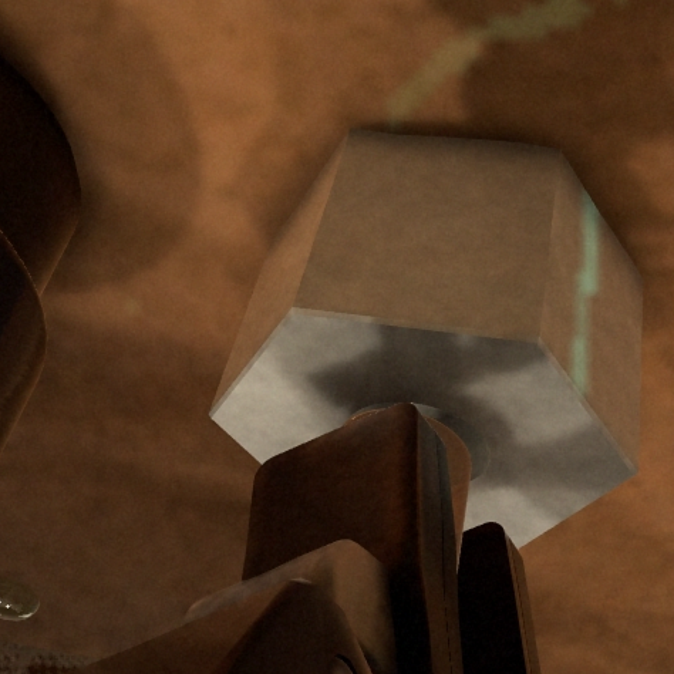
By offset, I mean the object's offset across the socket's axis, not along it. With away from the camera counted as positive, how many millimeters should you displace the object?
1.7 mm
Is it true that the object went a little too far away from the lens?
No
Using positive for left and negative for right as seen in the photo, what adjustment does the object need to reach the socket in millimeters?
-1.5 mm
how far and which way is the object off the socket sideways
1.5 mm left
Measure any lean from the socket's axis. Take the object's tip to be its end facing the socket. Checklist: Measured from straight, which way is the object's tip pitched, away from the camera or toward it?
The tip is pitched 6° away from the camera.
